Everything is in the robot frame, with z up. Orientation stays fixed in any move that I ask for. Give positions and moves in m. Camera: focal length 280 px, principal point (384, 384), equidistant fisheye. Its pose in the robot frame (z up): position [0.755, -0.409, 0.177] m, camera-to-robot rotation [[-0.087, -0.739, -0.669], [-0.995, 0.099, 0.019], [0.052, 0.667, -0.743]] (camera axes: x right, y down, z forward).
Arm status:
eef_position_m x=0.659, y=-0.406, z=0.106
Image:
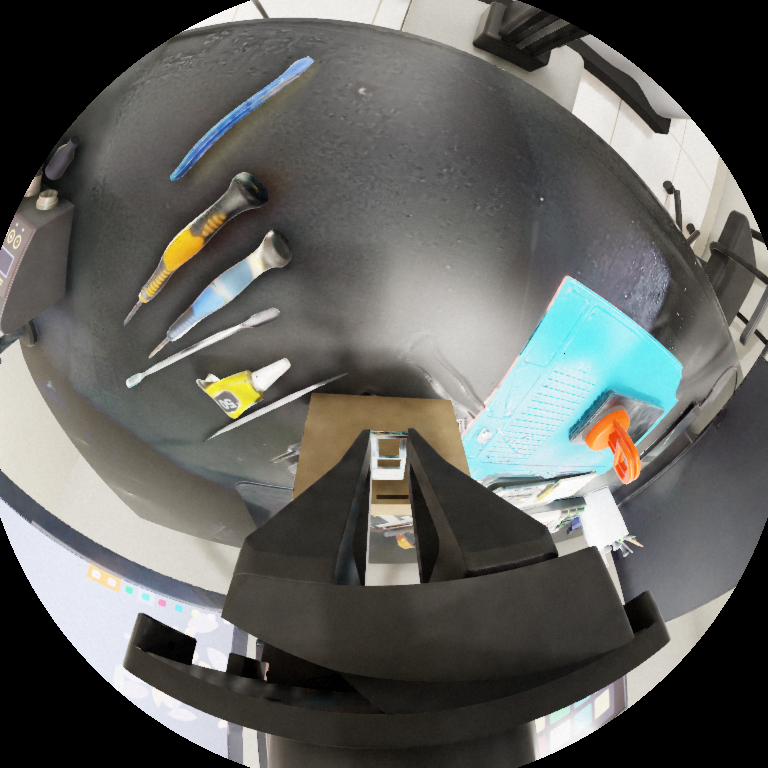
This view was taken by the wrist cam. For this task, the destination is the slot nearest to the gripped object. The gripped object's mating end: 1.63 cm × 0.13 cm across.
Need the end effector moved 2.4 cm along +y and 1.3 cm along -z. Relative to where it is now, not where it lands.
x=0.000, y=0.024, z=-0.013

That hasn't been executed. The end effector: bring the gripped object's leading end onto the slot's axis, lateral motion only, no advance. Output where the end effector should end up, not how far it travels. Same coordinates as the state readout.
x=0.658, y=-0.410, z=0.111
